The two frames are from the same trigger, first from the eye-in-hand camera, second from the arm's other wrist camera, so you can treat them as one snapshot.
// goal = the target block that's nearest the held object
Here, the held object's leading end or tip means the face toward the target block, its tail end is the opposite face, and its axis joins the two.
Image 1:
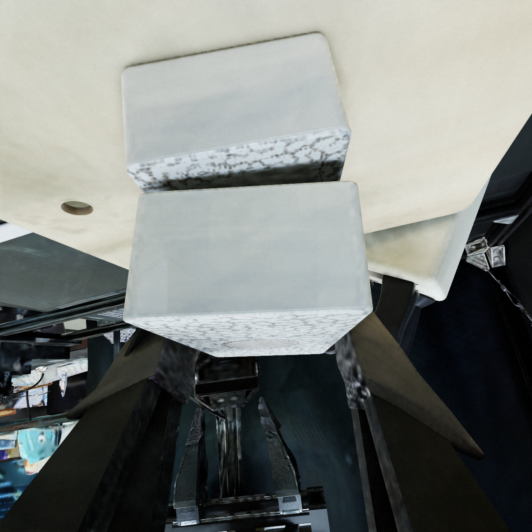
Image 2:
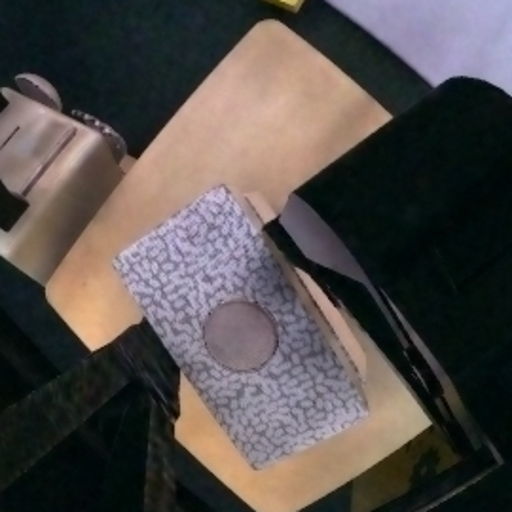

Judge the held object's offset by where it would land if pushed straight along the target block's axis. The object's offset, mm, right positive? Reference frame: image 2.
-1.5 mm
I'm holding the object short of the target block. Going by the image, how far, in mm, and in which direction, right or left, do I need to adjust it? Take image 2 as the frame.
1.5 mm, right
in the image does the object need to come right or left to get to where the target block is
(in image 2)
right
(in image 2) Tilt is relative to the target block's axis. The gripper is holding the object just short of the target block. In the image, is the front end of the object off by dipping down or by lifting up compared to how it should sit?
down
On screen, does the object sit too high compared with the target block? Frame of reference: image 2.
Yes
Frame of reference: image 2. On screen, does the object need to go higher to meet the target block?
No
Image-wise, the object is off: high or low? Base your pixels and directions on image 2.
High
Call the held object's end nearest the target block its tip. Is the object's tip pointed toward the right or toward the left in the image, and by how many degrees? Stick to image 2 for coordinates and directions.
Toward the left, 6°
